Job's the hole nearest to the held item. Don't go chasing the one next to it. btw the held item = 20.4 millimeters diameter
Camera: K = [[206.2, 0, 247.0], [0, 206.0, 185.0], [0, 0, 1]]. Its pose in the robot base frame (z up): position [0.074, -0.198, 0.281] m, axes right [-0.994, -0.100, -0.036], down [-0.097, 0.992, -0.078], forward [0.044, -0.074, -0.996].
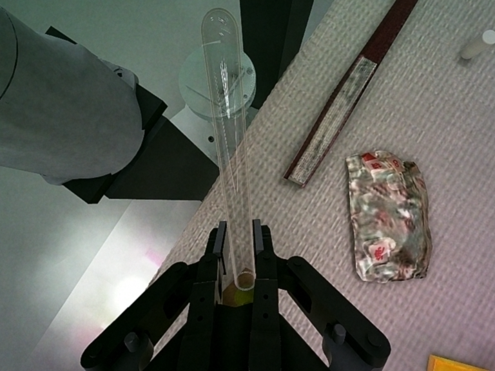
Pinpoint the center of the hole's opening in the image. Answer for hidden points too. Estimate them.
(248, 296)
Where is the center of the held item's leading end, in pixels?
(245, 280)
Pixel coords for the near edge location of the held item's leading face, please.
(246, 290)
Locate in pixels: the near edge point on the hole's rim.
(249, 306)
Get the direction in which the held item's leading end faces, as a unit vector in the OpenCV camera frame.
[0.07, 0.89, 0.45]
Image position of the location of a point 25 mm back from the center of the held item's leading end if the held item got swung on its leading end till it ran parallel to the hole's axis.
(243, 259)
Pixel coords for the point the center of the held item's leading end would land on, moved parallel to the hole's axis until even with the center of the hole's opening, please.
(247, 294)
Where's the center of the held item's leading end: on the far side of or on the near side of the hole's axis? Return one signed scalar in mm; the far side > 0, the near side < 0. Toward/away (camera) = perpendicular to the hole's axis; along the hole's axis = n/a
1.9
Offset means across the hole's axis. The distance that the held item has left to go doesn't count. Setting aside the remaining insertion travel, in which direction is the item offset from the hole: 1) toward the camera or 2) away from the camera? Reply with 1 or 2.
2
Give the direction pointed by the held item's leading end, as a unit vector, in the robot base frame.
[-0.13, 0.85, -0.52]
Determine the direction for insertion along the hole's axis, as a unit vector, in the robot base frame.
[-0.15, 0.88, -0.45]
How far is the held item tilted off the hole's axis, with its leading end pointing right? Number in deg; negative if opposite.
0
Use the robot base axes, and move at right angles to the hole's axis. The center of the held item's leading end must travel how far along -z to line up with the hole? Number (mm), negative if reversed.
-1.6
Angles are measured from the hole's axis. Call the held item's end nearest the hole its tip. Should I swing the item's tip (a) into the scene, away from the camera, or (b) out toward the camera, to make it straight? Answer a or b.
b
